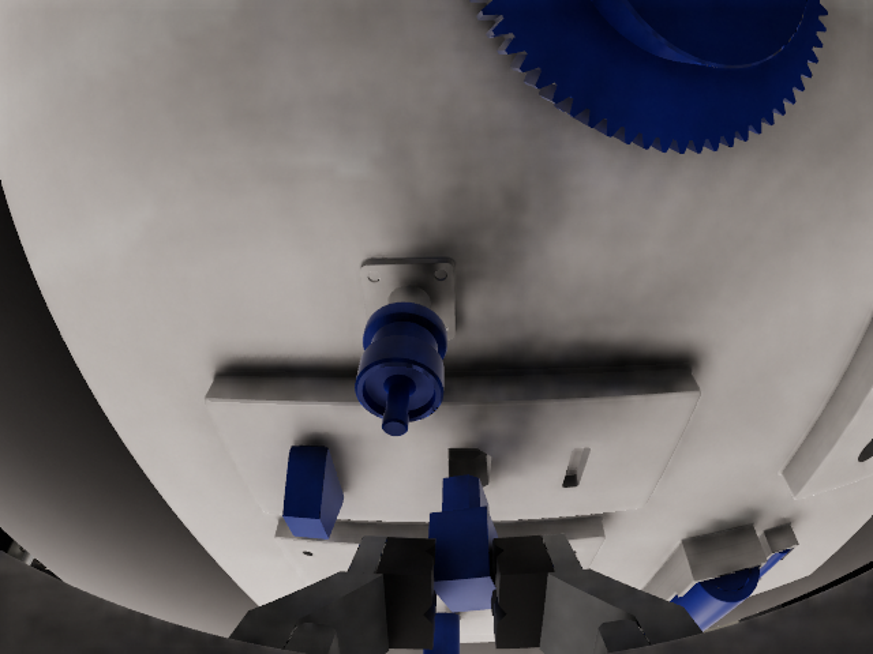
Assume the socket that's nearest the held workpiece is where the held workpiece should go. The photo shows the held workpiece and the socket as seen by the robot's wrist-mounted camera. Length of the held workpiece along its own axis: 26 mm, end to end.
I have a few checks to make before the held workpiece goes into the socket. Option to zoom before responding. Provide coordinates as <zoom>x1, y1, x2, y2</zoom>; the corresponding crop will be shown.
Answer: <zoom>330, 420, 560, 650</zoom>
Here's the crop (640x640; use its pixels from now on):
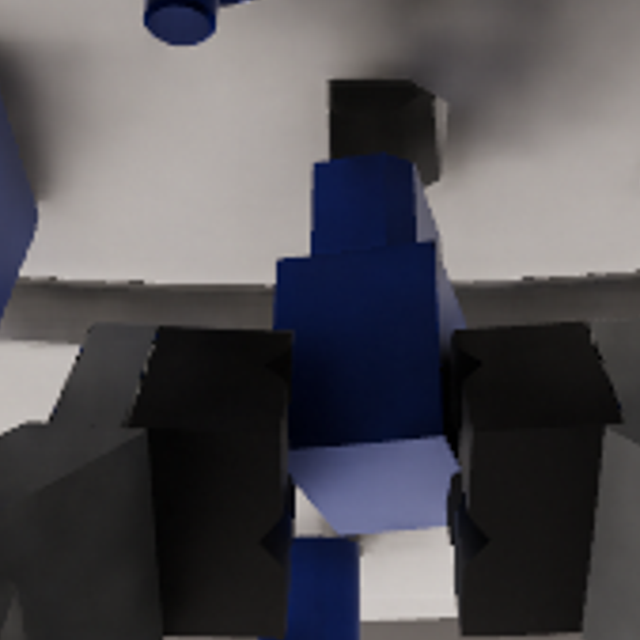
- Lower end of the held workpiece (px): (382, 207)
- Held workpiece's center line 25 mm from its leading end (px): (385, 477)
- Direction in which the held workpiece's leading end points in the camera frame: [0.03, -0.59, 0.81]
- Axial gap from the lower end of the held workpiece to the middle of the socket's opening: 5.8 mm
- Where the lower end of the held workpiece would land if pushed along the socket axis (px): (380, 154)
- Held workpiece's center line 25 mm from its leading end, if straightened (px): (389, 475)
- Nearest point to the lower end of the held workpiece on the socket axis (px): (384, 198)
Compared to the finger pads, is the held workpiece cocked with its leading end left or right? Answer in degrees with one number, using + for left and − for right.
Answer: 0
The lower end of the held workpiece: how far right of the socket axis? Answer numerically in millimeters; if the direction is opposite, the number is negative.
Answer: -0.2
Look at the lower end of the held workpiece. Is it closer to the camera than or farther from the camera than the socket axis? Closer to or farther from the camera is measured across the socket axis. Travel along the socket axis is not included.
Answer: Farther
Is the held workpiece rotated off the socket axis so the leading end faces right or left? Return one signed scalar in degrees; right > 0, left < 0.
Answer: 1
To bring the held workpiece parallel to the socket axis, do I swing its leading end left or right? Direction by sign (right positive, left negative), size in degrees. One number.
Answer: -1
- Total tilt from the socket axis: 1°
